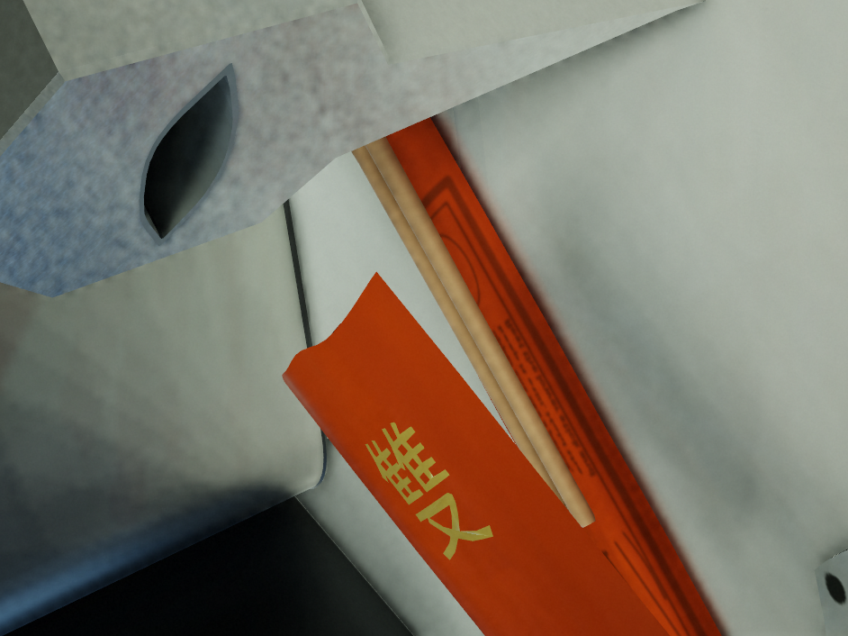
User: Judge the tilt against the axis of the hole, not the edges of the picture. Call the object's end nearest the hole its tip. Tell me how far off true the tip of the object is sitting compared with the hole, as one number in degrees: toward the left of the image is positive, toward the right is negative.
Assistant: 11°
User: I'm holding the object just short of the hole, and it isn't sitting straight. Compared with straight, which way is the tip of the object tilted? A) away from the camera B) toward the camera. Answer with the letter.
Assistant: B
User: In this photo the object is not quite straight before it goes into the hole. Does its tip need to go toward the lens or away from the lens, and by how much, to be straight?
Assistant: Away from the lens, 4°
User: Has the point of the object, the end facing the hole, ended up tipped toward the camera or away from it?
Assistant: Toward the camera
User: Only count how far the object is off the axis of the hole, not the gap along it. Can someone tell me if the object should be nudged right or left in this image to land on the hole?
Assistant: It should be nudged left.
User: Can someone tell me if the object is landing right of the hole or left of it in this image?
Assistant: It's landing right of it.
